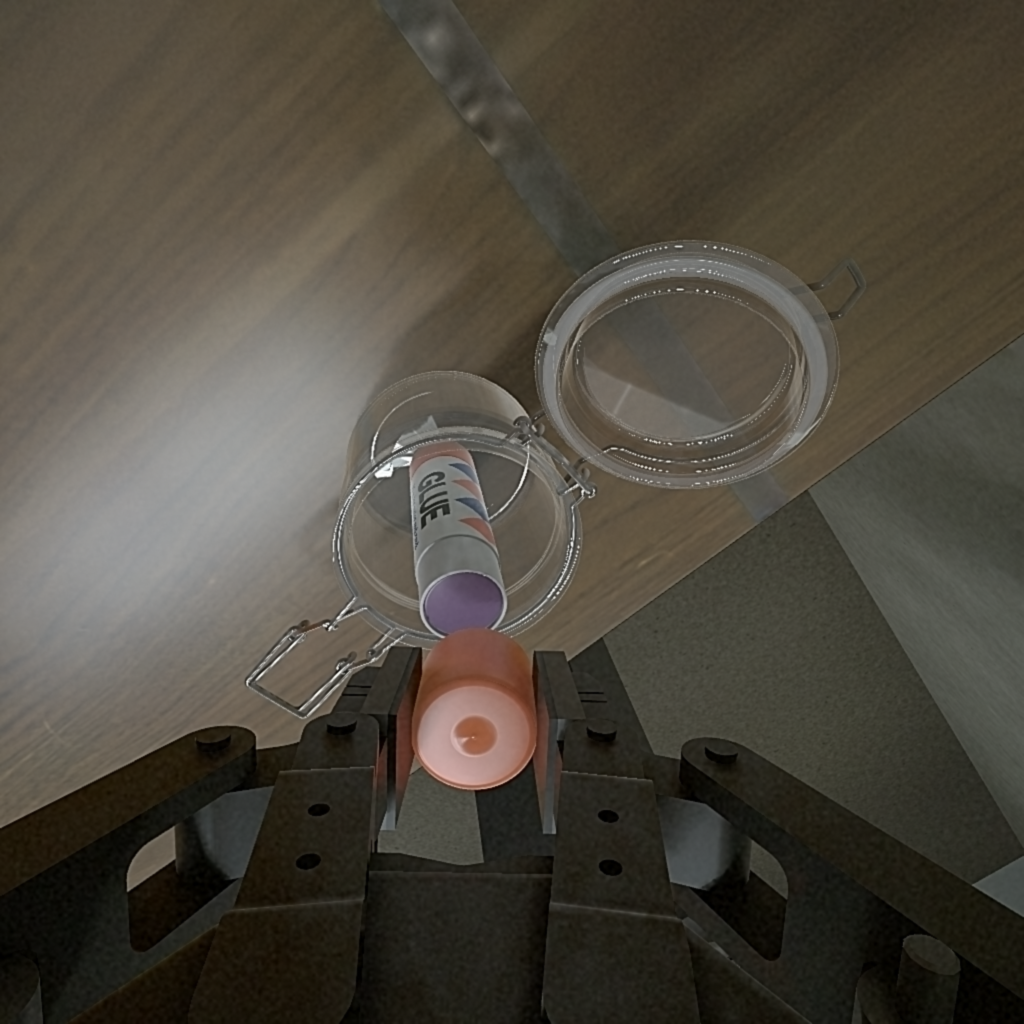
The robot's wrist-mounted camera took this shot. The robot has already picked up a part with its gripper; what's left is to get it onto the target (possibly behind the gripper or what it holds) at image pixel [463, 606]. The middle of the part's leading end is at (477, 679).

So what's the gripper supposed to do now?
Tilt the part's rear end 6° right and 15° to the far side, pivoting on its leading end. Then guide it straight on.
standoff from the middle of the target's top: 30.5 mm
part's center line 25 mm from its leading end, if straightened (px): (490, 760)
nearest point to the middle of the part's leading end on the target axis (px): (475, 679)
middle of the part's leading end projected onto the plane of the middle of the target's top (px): (465, 606)
